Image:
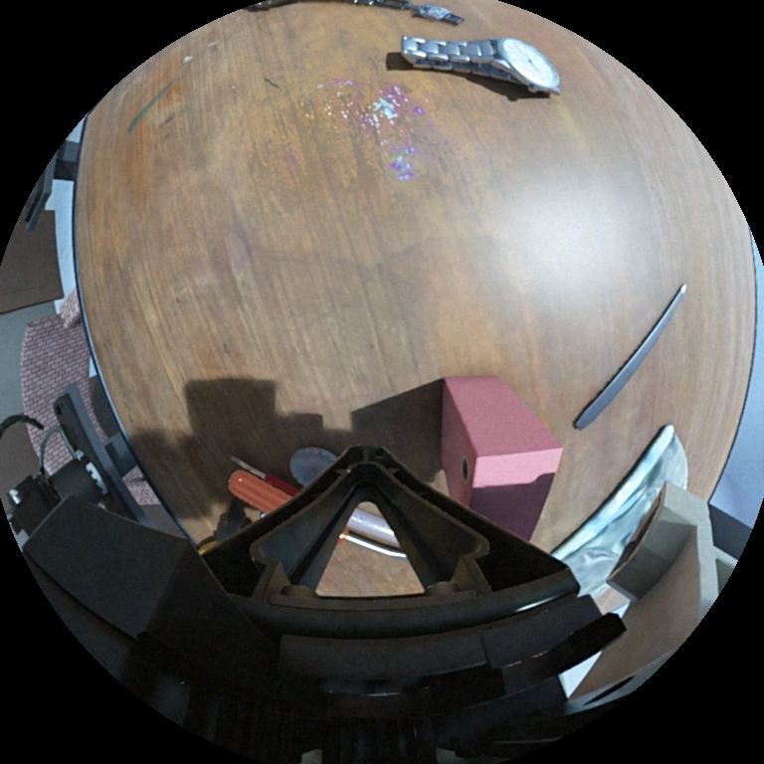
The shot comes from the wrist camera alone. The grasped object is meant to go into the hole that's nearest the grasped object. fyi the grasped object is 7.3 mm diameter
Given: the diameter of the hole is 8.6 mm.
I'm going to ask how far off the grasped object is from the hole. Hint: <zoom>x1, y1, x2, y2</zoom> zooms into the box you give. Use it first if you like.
<zoom>260, 340, 510, 590</zoom>
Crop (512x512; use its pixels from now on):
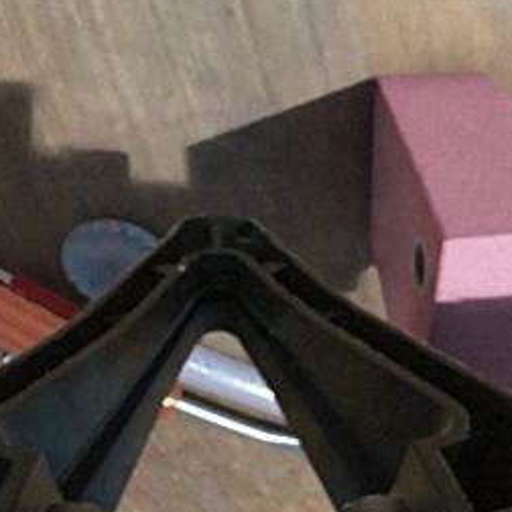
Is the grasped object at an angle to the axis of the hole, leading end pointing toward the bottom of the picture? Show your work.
Leading end at (258, 257)
20 mm back along its center line: (147, 247)
If it were straight, that would be at (146, 256)
The difference has a component of 9.7 px toward the top of the picture
At about 5.51 px/mm, that's 9.7 / 5.51 = 1.8 mm
Its tail end leans asin(1.8 / 20) = 5° that way, so its leading end points toward the bottom of the picture
Final answer: Yes
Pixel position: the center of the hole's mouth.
(419, 266)
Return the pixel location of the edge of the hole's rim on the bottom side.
(420, 290)
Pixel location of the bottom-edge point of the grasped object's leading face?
(256, 278)
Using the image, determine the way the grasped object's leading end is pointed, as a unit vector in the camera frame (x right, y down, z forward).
[0.99, 0.05, -0.10]
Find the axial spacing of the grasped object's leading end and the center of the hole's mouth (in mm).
28.2
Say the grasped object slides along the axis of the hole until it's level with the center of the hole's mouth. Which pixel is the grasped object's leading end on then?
(418, 250)
